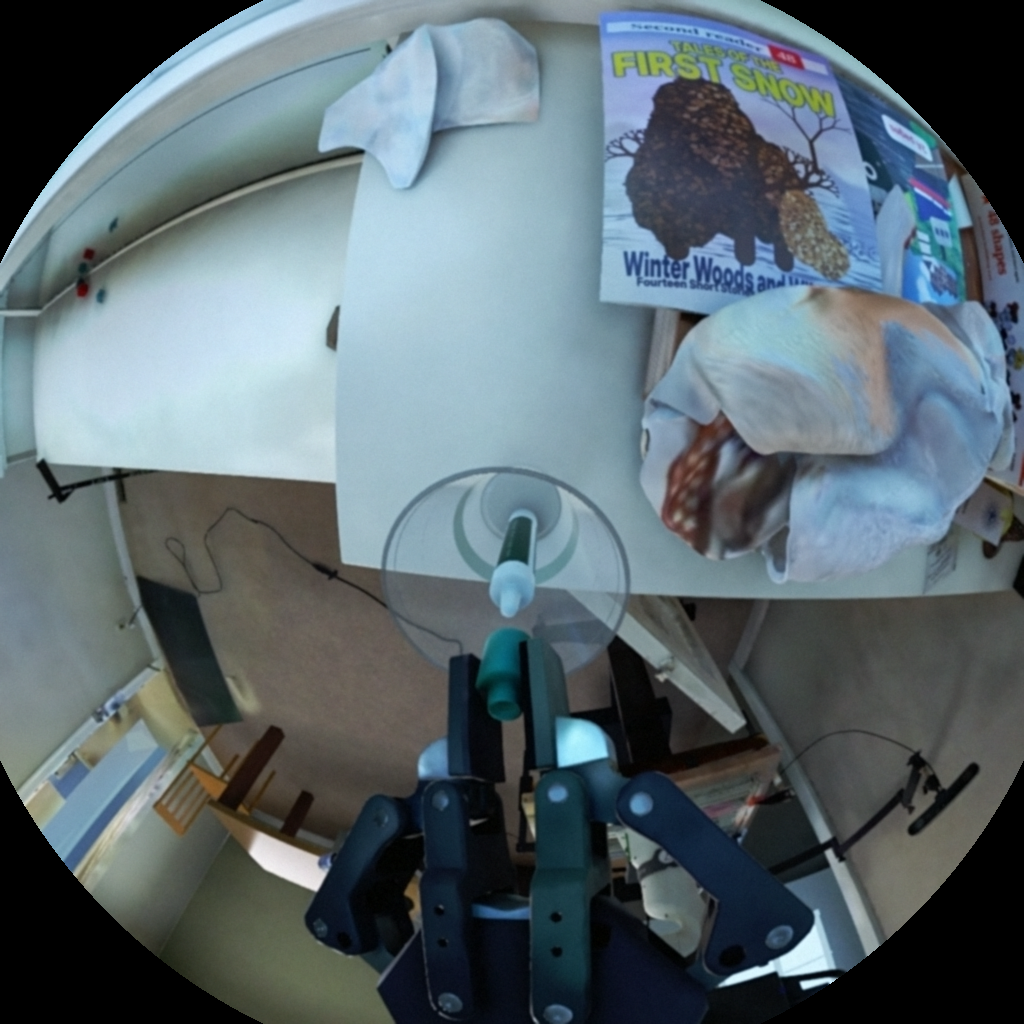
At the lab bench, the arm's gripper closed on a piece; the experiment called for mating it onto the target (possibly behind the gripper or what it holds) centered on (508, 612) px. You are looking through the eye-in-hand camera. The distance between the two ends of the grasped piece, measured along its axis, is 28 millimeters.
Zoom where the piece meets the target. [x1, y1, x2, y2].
[440, 570, 580, 710]
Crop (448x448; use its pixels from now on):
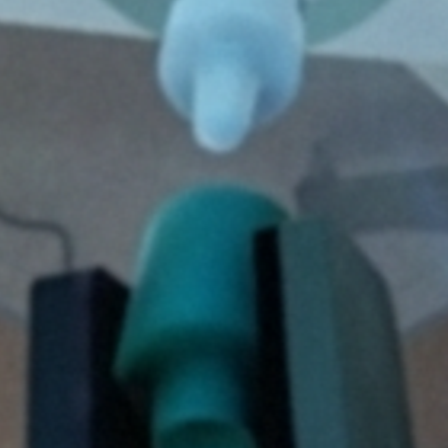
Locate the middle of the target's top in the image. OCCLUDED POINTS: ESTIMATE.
[218, 136]
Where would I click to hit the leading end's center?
[227, 248]
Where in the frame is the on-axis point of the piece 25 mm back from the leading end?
[209, 429]
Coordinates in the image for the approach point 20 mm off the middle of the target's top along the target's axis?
[200, 239]
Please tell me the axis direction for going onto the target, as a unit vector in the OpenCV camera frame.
[0.08, -0.30, 0.95]
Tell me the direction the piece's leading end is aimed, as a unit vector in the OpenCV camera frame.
[0.06, -0.37, 0.93]
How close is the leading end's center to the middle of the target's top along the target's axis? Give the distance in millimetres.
17.9 mm
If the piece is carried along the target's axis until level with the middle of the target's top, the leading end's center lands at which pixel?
[240, 156]
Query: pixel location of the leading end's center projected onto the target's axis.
[203, 227]
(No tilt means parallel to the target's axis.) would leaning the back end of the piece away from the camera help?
no
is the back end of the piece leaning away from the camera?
yes
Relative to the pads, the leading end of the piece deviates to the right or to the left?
left
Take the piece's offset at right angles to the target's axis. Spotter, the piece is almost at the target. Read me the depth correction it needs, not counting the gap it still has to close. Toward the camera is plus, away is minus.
+2.3 mm
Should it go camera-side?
Yes.
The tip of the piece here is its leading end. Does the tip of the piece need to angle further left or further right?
Further right
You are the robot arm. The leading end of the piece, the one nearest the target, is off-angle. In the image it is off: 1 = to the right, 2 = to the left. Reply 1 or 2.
2
